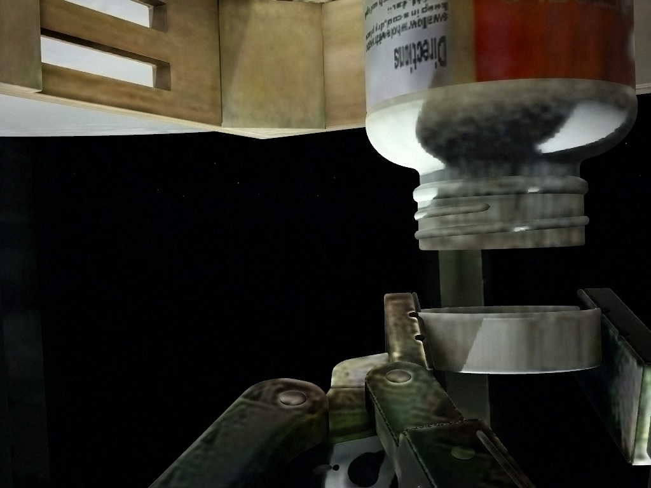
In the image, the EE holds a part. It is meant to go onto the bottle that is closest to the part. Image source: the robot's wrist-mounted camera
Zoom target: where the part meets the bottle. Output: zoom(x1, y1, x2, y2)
zoom(370, 180, 640, 450)
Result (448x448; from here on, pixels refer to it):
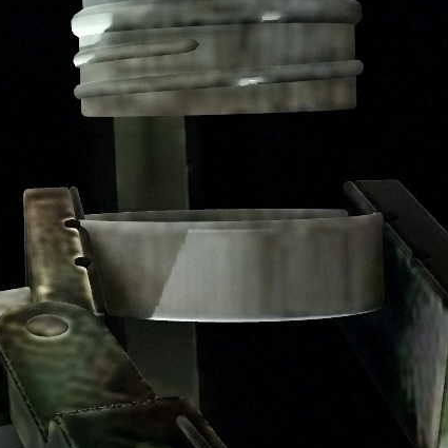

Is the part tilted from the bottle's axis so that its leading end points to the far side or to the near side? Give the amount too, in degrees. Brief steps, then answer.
Leading end at (220, 214)
10 mm back along its center line: (223, 291)
If it were straight, that would be at (222, 291)
The difference has a component of 0.7 px to the near side
At about 1.25 px/mm, that's 0.7 / 1.25 = 0.6 mm
Its rear end leans asin(0.6 / 10) = 3° that way, so its leading end points to the far side
So: 3° to the far side

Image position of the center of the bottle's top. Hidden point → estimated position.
(215, 111)

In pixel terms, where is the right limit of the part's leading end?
(382, 212)

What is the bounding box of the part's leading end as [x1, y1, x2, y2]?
[66, 208, 382, 222]

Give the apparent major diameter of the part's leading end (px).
316

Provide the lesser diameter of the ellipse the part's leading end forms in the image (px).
13

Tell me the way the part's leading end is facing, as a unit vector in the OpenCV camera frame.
[-0.03, -1.00, 0.05]

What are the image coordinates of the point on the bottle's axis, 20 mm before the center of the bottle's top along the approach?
(220, 265)

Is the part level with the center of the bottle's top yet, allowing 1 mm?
No

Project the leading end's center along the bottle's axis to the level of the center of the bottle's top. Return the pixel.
(216, 111)

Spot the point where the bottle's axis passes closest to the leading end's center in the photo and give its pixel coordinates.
(219, 214)
